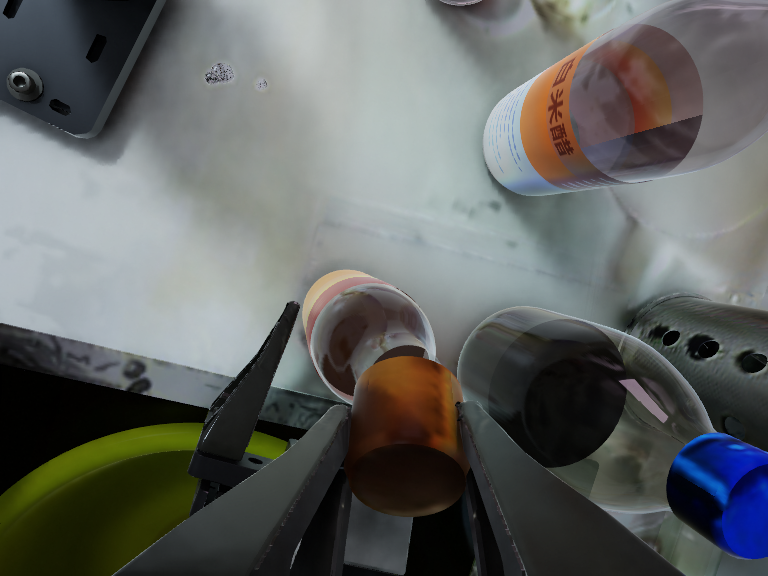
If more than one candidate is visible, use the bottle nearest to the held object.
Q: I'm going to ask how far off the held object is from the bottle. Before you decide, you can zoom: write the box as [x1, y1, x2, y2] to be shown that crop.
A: [270, 280, 500, 510]
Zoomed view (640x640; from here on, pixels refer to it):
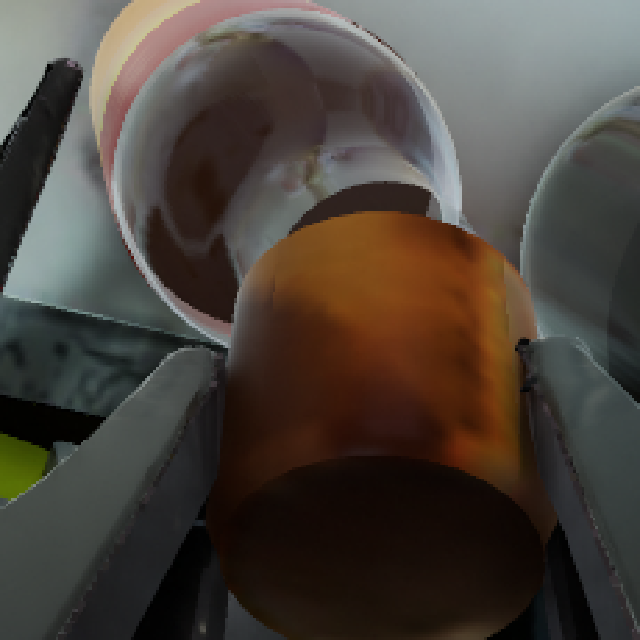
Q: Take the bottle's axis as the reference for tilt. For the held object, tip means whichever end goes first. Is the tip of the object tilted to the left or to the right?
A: The tip is tilted to the right.
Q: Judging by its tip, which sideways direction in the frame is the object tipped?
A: Right
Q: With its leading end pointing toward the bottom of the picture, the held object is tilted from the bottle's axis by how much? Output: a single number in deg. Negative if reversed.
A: -27
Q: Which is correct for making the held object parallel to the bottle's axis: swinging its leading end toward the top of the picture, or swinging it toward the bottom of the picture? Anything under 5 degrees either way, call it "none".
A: Down
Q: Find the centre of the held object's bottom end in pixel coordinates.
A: (383, 327)
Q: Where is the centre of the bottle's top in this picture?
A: (379, 293)
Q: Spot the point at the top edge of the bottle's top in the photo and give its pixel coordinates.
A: (380, 180)
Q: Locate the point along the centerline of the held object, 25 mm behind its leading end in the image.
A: (381, 528)
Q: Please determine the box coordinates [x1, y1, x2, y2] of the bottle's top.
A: [268, 181, 488, 404]
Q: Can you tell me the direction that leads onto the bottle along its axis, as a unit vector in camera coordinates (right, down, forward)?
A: [-0.20, -0.11, 0.97]
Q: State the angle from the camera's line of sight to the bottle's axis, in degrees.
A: 23 degrees
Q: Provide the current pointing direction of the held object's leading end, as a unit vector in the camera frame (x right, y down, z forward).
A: [0.05, -0.54, 0.84]
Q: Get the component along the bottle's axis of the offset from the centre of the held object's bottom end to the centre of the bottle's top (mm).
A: 9.9 mm
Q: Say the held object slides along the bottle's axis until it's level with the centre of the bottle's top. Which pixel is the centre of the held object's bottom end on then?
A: (361, 298)
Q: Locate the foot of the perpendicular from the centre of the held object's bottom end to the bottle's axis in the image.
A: (403, 321)
